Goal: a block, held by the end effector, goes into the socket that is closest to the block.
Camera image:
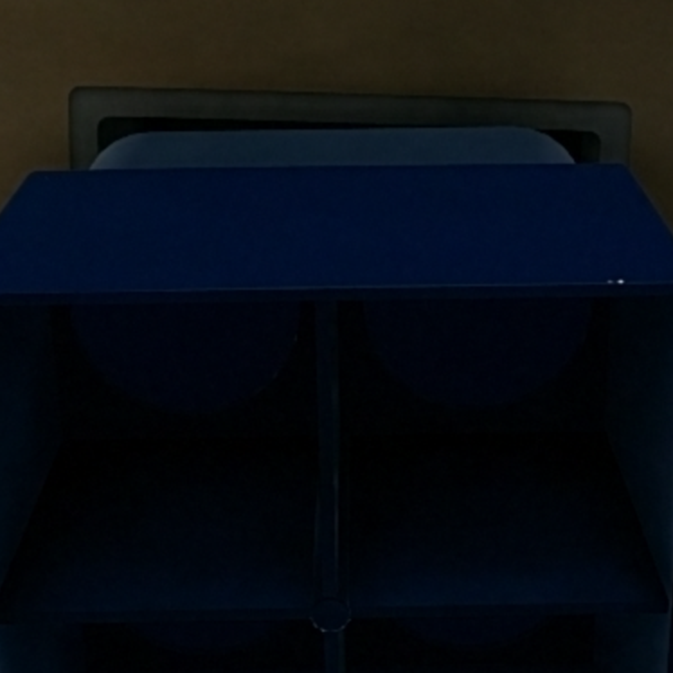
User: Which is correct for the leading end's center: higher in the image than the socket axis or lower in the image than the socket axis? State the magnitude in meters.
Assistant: Higher, 0.0027 m
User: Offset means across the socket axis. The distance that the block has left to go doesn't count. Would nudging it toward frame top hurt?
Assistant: Yes
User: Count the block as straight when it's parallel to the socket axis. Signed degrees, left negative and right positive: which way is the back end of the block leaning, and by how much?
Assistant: +4°
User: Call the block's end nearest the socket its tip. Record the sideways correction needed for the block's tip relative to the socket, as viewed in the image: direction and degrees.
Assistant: Right, 4°
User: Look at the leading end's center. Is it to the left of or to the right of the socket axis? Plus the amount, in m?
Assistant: 0.0000 m
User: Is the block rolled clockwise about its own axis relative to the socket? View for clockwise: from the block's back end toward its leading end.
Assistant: No
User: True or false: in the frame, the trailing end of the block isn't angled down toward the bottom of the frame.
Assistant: False
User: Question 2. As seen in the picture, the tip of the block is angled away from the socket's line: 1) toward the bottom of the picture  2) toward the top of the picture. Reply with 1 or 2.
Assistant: 2
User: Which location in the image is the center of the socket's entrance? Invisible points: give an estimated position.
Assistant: (341, 369)
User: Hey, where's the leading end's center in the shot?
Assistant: (336, 361)
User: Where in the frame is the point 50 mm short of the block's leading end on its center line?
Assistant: (333, 571)
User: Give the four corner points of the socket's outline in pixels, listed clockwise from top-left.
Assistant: (97, 115), (601, 130), (573, 609), (104, 587)
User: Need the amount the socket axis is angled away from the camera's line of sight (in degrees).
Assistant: 15°
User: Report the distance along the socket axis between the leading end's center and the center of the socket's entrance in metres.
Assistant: Can't tell exactly from nearly end-on: roughly 0.0000 to 0.0190 m. A look from the side would help.
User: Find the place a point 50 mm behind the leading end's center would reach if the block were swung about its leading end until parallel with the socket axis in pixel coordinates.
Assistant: (290, 487)
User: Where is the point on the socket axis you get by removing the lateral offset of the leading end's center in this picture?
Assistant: (337, 381)
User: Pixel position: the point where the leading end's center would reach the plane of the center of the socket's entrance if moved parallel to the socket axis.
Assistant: (341, 349)
